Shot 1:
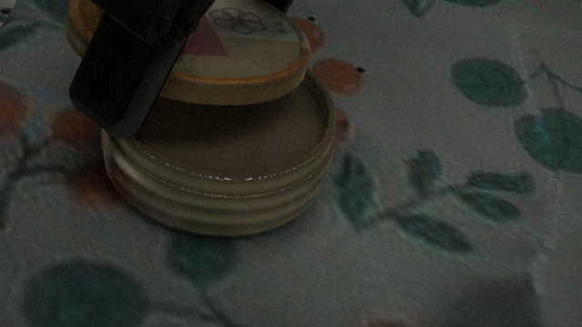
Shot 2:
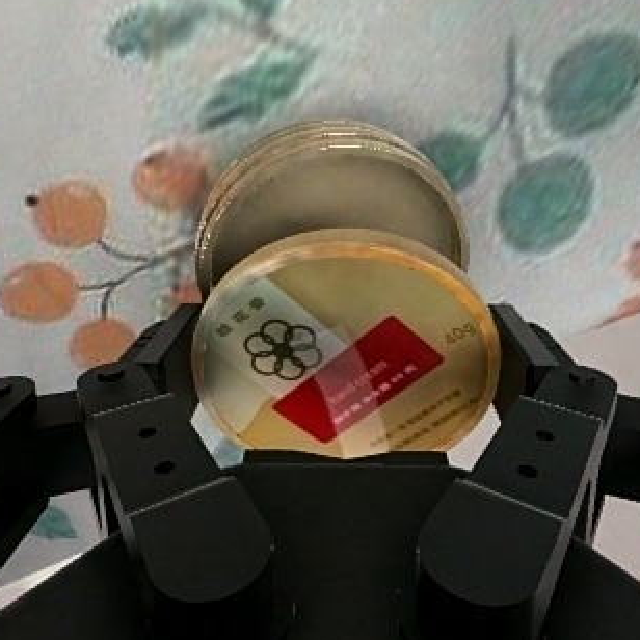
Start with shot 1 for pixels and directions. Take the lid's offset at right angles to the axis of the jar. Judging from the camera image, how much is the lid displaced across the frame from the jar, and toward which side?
13.3 mm toward the left
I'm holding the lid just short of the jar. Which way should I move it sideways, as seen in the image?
Right.
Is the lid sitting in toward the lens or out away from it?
out
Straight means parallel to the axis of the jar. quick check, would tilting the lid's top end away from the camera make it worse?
yes
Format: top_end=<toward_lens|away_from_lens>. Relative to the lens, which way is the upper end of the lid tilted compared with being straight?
top_end=away_from_lens
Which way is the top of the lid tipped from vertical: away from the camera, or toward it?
away
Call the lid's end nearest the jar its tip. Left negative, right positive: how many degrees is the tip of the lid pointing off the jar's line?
-4°
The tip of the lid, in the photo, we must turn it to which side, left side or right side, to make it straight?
right
